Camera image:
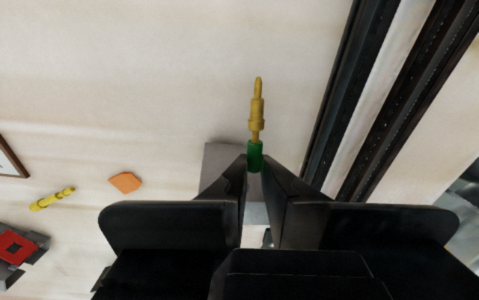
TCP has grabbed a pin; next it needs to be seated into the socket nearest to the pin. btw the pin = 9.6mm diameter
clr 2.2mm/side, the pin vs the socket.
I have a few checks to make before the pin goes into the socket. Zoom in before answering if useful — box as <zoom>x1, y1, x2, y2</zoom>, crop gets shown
<zoom>190, 100, 330, 240</zoom>
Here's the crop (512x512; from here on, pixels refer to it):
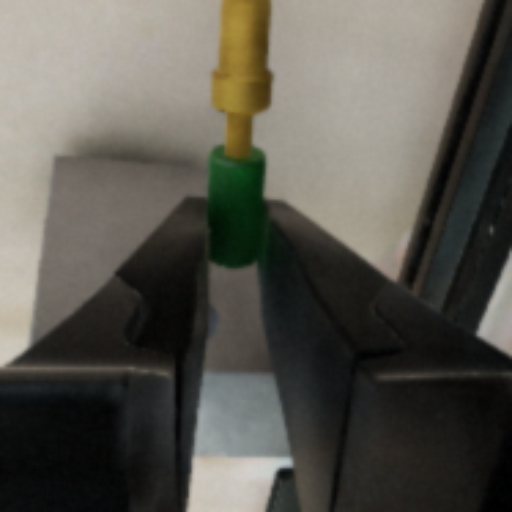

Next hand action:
Tilt the pin's back end 10 degrees to the right and 5 degrees toward the viewer, pivoting on its leading end. Shift the pin 5.4 mm to the left and 5.3 mm away from the viewer. Then push it straight in.

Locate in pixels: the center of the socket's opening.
(186, 316)

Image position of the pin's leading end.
(231, 255)

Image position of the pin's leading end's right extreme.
(258, 258)

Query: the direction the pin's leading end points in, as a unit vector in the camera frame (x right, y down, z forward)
[-0.01, 0.90, 0.44]

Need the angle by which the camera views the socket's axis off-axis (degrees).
46

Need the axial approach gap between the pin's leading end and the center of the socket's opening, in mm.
22.3

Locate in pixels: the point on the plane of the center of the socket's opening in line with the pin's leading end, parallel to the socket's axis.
(207, 342)

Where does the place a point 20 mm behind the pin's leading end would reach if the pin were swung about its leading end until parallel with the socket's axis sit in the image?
(258, 160)
